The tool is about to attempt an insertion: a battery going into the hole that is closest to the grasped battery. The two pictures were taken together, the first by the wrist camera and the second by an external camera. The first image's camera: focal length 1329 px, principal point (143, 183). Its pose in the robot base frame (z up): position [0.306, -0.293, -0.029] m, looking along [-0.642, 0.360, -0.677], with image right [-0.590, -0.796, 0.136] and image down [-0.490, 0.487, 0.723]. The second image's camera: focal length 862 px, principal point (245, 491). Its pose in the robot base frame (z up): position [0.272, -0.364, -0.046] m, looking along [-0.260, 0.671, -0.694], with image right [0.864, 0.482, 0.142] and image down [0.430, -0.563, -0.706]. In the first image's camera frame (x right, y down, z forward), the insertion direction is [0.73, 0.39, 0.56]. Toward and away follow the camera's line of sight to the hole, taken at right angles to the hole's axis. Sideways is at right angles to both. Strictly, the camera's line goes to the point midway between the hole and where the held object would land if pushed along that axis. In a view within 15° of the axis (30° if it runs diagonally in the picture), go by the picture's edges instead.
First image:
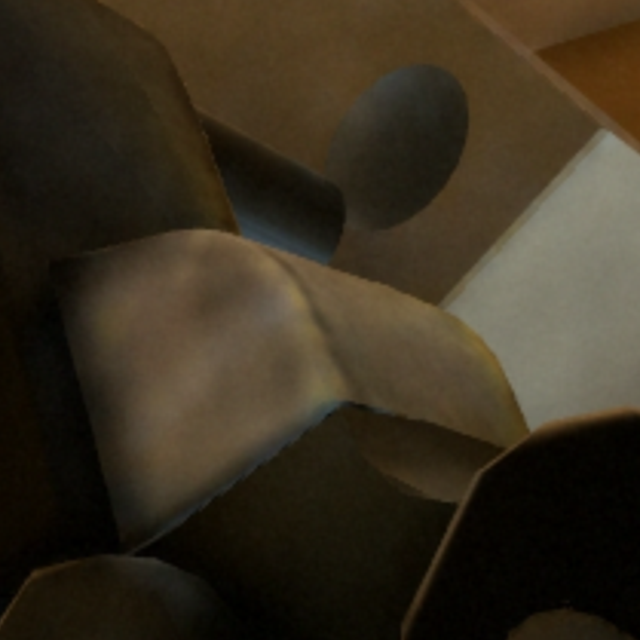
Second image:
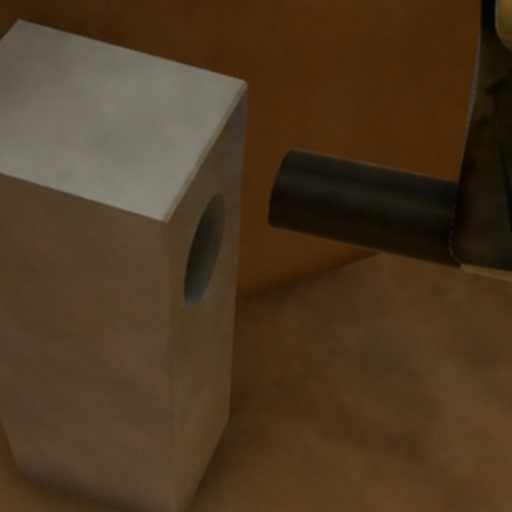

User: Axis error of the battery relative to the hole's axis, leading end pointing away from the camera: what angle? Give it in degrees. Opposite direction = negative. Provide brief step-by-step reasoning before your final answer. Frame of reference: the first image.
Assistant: If it were straight, the battery would be seen about 49° from end-on
It's seen about 45° from end-on
Its rear end leans 49 - 45 = 4° towards the camera, so its leading end points away from the camera
So: 4
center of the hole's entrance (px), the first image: (393, 146)
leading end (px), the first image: (297, 236)
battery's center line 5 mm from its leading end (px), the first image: (256, 215)
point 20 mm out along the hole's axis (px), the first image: (227, 39)
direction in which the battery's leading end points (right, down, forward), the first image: [0.71, 0.34, 0.62]
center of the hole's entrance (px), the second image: (205, 251)
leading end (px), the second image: (278, 187)
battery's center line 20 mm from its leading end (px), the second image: (427, 220)
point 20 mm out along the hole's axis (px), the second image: (348, 294)
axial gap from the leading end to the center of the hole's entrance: 6.7 mm
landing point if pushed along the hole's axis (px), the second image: (230, 174)
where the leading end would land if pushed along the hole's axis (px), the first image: (351, 265)
